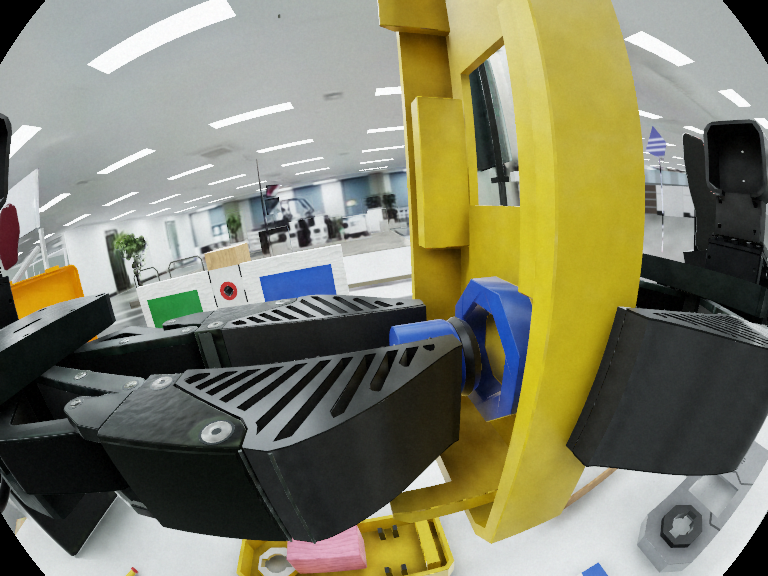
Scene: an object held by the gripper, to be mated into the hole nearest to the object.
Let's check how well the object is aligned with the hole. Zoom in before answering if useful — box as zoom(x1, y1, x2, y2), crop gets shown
zoom(390, 250, 560, 420)
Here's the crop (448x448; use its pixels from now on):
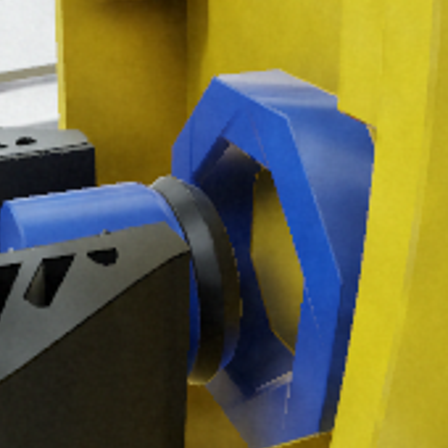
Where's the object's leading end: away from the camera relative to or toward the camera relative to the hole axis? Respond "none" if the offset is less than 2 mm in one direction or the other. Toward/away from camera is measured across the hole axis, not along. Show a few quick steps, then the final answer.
Leading end at [202, 276], hole at [236, 270]
Gap along the axis ≈ 1.9 mm
Pushed straight in, it lands at [218, 273]
Its miss has a component of 18.3 px away from the camera
Scale that way ≈ 3.96 px/mm
Offset = 18.3 / 3.96 = 4.6 mm
Final answer: away
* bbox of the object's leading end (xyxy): [166, 177, 246, 374]
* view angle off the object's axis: 69 deg
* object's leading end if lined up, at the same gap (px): [219, 273]
